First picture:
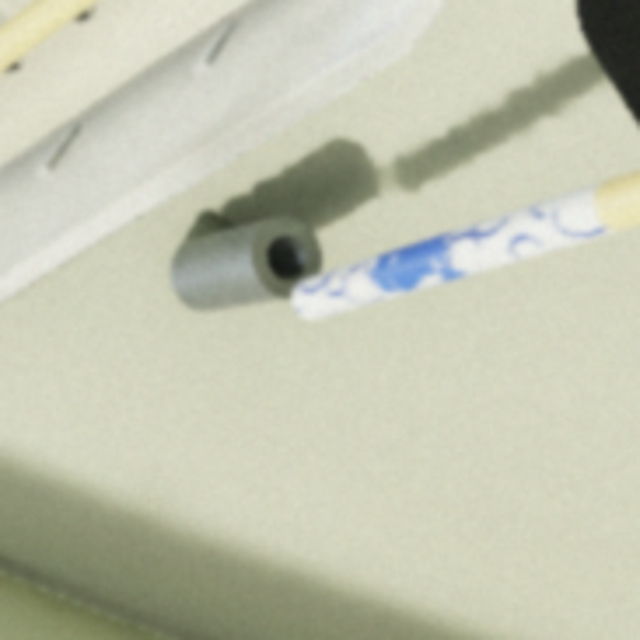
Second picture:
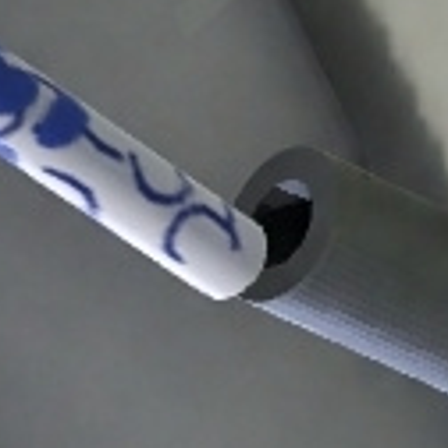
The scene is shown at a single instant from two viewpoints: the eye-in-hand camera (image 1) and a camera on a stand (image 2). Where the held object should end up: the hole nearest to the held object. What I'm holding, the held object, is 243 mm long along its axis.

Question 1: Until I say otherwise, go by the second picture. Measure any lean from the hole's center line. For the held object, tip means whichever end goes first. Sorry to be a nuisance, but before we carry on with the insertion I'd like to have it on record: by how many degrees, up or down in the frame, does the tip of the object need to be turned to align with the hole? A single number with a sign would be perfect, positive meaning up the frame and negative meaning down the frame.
+8°
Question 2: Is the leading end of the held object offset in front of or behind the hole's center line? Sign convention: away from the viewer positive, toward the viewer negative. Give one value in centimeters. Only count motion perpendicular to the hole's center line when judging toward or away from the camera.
-0.65
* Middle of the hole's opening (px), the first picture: (287, 257)
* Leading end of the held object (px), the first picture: (306, 300)
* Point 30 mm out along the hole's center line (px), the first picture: (374, 239)
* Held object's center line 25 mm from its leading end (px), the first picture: (394, 273)
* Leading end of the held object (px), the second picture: (240, 265)
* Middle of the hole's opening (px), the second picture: (279, 223)
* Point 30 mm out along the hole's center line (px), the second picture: (9, 98)
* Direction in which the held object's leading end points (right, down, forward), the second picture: [0.68, 0.48, 0.55]
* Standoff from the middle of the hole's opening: 0.68 cm
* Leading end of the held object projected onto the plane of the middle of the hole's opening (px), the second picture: (300, 293)
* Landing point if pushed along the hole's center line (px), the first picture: (288, 303)
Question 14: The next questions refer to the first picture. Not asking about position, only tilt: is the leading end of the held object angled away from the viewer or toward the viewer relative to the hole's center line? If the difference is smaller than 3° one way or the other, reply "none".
Toward
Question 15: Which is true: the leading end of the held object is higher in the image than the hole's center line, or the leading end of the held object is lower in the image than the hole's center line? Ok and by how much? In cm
0.78 cm lower
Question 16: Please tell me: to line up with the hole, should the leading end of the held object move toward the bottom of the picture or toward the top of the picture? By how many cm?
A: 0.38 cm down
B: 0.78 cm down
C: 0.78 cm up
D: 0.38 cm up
C
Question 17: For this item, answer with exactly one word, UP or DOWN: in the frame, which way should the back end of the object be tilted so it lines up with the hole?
DOWN
